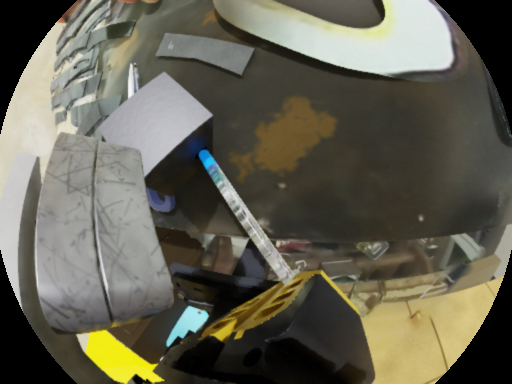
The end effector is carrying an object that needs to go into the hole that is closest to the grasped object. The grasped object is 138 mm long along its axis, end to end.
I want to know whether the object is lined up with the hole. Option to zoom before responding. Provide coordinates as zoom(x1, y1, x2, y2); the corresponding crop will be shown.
zoom(160, 90, 260, 190)
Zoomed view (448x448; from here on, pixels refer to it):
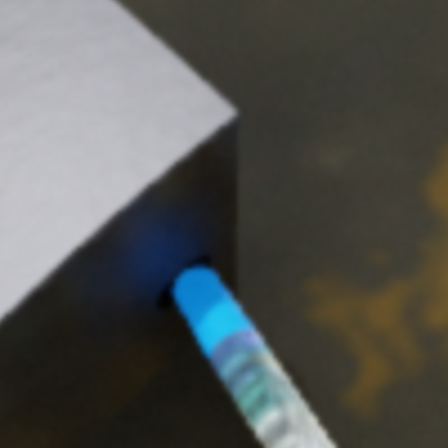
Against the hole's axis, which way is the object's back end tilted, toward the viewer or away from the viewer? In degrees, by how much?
19° toward
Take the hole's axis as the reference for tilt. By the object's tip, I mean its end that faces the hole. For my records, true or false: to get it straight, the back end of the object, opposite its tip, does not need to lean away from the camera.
False
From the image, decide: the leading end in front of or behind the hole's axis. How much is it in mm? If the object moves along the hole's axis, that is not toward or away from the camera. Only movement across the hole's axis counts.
Can't tell exactly from this view: somewhere between 12 mm in front and 0 mm. I'd look again from closer, or from another side.
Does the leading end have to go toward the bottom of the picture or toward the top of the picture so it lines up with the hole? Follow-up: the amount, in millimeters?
1 mm down
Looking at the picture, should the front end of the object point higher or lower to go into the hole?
lower
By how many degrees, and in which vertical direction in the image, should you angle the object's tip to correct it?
10° down
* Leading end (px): (189, 278)
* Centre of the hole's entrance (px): (184, 282)
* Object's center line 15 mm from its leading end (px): (233, 347)
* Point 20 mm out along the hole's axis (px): (266, 364)
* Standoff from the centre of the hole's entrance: 2 mm
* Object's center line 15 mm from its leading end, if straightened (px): (254, 343)
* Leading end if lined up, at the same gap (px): (193, 290)
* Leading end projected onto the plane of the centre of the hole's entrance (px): (180, 269)
